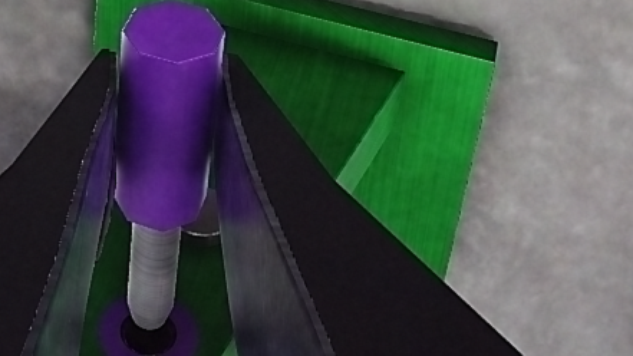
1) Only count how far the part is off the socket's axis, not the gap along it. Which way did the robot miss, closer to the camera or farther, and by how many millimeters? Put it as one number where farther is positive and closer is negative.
-3 mm
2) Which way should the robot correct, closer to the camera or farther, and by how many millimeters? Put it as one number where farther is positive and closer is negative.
+3 mm
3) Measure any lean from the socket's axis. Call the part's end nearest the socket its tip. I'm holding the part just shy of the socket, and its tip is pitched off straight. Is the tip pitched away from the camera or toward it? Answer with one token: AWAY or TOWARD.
AWAY
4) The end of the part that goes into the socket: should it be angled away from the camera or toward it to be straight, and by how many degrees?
Toward the camera, 6°
